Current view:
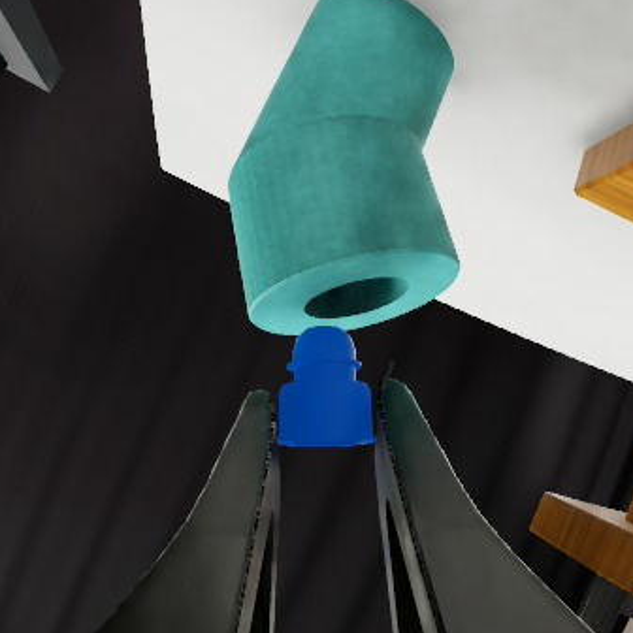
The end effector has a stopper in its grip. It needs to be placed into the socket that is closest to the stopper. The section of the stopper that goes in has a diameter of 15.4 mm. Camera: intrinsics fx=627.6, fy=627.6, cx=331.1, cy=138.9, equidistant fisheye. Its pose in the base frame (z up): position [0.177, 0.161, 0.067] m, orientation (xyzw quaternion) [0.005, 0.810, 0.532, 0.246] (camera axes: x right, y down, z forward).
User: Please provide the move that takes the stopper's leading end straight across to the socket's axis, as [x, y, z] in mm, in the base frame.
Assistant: [-5.1, 4.5, -3.7]

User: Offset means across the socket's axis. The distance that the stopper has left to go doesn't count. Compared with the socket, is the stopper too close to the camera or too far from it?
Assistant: Too close

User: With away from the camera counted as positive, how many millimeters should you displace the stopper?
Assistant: 3.1 mm

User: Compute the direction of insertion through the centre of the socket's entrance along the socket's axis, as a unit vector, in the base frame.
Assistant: [0.61, 0.05, -0.79]

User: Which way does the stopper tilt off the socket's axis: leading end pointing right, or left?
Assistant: right

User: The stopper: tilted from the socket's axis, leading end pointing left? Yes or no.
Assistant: no

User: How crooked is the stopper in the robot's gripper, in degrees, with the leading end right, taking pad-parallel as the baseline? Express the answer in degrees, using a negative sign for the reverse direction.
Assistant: 0

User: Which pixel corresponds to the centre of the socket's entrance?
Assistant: [356, 299]

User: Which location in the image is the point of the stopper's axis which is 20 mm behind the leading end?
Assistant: [326, 443]

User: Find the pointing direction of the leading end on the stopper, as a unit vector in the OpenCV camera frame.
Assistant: [-0.02, -0.85, 0.53]

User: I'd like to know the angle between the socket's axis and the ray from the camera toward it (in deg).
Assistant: 72°

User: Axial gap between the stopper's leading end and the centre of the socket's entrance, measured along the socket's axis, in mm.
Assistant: 5.2 mm

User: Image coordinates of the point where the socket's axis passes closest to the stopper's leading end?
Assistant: [363, 325]

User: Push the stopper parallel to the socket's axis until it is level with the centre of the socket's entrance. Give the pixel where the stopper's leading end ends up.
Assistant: [317, 303]

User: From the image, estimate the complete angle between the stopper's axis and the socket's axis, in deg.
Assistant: 11°
